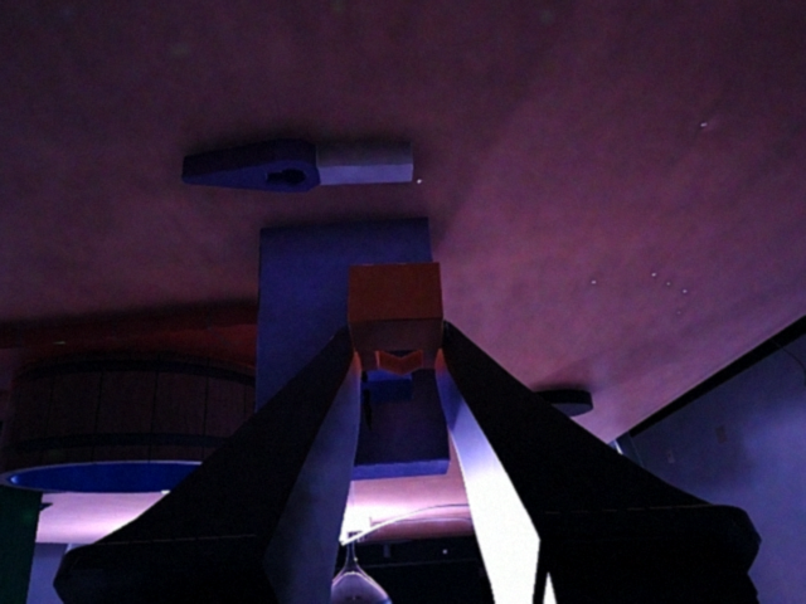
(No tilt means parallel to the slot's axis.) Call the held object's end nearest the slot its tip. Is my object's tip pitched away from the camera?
No.
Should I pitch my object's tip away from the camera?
Yes.
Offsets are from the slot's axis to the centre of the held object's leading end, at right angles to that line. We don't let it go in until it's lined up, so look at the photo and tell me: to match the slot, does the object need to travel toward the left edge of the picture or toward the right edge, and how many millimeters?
Toward the left edge, 8.8 mm
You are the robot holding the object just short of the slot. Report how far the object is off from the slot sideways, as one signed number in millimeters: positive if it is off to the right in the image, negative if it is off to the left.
+8.8 mm
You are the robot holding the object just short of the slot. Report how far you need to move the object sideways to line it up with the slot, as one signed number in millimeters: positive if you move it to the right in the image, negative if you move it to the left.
-8.8 mm
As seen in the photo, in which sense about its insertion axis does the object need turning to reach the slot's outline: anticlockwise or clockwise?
anticlockwise
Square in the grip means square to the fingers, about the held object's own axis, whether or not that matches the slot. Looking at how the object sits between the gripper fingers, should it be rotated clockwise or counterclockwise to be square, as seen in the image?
Counterclockwise
